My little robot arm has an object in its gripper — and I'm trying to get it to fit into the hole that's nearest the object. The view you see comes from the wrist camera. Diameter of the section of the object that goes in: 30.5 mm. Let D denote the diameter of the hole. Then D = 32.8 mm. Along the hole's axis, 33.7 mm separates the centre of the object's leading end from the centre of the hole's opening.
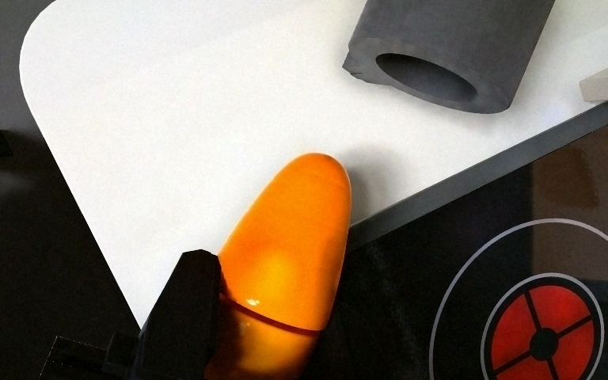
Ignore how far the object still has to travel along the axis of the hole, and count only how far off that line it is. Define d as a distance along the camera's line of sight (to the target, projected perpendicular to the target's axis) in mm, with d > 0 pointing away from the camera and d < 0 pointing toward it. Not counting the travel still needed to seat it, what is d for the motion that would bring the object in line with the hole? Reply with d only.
8.2
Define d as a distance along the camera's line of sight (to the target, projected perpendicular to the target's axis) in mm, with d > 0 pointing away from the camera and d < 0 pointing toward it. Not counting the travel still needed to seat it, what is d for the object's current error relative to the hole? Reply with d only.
-8.2
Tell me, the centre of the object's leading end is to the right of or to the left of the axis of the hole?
left
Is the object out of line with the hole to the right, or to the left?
left
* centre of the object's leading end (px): (328, 155)
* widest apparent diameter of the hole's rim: 109 px
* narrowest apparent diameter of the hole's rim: 31 px
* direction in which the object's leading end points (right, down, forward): [0.40, -0.92, 0.01]
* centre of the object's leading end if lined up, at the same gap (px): (382, 180)
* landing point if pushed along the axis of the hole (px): (374, 49)
